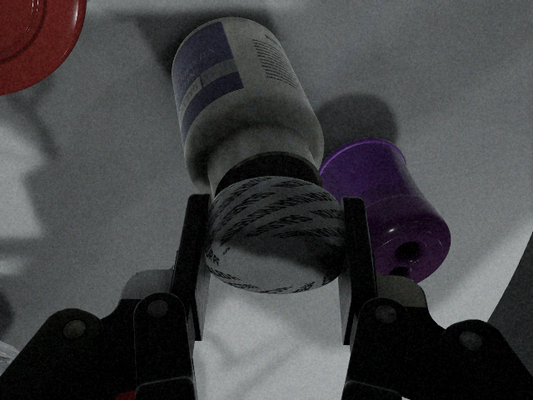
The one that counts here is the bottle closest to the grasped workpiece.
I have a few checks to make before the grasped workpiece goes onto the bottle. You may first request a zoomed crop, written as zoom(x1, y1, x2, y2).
zoom(160, 140, 360, 340)
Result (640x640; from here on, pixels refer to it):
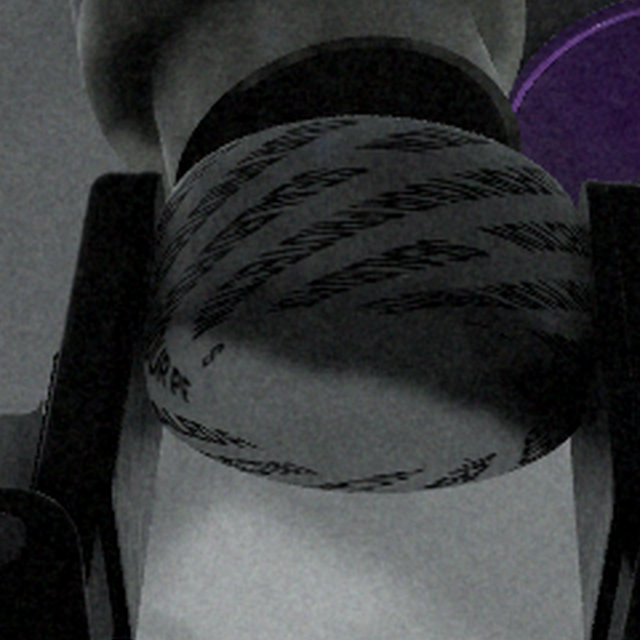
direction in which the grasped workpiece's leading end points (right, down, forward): [0.04, -0.82, 0.57]
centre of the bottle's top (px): [350, 181]
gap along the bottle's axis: 8.3 mm
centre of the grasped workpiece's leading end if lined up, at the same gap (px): [368, 238]
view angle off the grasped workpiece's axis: 57°
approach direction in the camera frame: [-0.20, -0.64, 0.75]
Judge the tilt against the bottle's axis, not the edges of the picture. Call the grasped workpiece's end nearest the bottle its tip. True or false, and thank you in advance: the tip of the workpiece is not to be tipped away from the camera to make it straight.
False
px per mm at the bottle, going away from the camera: 7.9
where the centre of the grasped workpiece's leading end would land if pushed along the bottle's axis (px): [353, 182]
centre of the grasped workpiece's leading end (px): [371, 240]
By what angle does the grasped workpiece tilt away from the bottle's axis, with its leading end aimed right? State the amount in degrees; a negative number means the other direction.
16
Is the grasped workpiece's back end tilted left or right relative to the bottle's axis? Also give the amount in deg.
left, 16°
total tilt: 20°
